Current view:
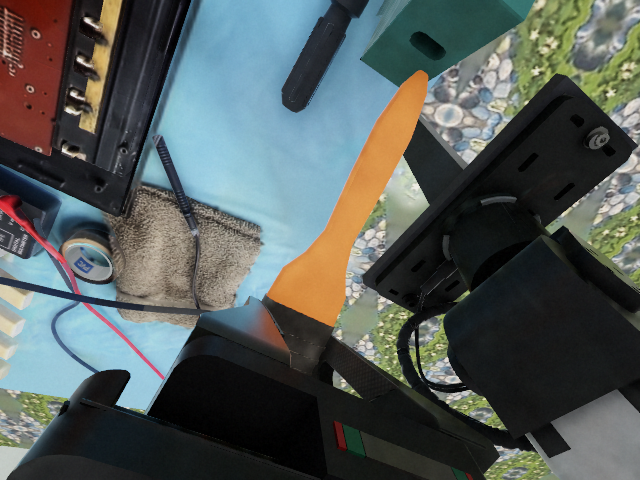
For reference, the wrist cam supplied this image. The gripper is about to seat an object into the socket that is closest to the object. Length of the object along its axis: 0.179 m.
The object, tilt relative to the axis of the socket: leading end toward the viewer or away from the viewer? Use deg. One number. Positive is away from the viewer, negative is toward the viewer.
2

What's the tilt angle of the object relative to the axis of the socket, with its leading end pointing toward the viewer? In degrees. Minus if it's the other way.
-2

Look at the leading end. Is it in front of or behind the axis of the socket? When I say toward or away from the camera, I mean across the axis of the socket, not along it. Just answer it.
behind

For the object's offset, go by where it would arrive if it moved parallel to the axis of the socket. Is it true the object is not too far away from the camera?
No

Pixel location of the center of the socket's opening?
(427, 46)

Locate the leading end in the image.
(422, 74)

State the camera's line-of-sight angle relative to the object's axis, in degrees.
57

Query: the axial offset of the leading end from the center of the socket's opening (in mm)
7.5

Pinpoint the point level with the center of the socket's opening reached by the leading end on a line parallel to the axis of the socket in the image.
(429, 59)

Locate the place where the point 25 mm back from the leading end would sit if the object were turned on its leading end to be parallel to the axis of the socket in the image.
(395, 125)
